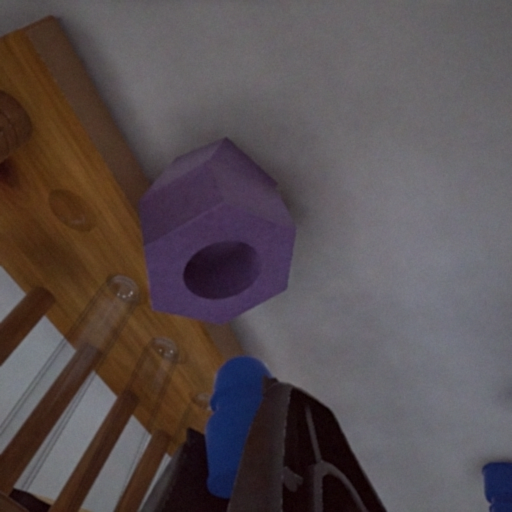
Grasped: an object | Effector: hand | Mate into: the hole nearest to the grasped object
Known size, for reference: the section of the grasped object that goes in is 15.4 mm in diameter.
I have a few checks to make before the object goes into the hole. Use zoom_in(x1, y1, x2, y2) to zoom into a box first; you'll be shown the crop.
zoom_in(70, 200, 360, 490)
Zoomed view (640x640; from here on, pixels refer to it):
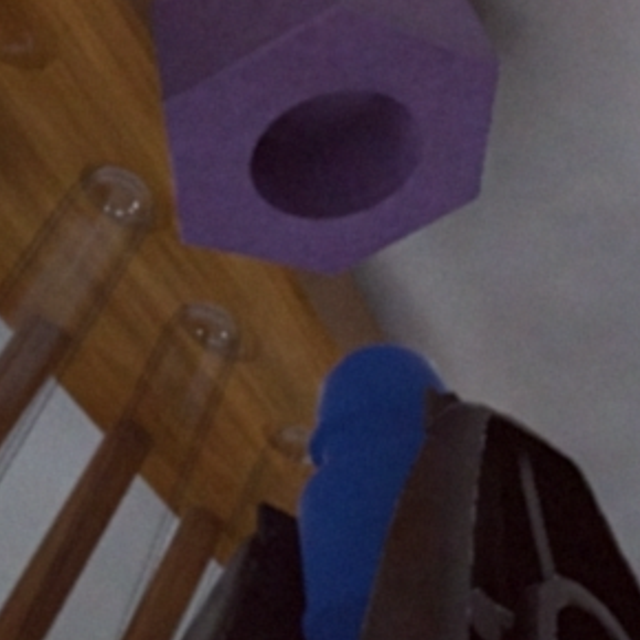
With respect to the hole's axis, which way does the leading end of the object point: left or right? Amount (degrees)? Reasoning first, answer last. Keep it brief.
Leading end at [375, 365]
10 mm back along its center line: [397, 479]
If it were straight, that would be at [406, 474]
The difference has a component of 10.6 px left
At about 13.16 px/mm, that's 10.6 / 13.16 = 0.8 mm
Its rear end leans asin(0.8 / 10) = 5° that way, so its leading end points right
Final answer: 5 degrees right
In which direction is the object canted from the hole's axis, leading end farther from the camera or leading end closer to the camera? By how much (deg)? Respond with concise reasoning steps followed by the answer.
Leading end at [375, 365]
10 mm back along its center line: [397, 479]
If it were straight, that would be at [406, 474]
The difference has a component of 1.8 px farther from the camera
At about 6.18 px/mm, that's 1.8 / 6.18 = 0.3 mm
Its rear end leans asin(0.3 / 10) = 2° that way, so its leading end points closer to the camera
Final answer: 2 degrees closer
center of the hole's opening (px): [338, 158]
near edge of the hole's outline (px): [320, 94]
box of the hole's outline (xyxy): [249, 89, 423, 219]
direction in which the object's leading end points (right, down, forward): [-0.19, -0.70, 0.69]
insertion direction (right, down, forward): [-0.26, -0.66, 0.70]
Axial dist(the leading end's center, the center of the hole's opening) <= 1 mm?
no
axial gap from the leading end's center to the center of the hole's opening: 24.4 mm
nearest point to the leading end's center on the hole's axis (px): [399, 358]
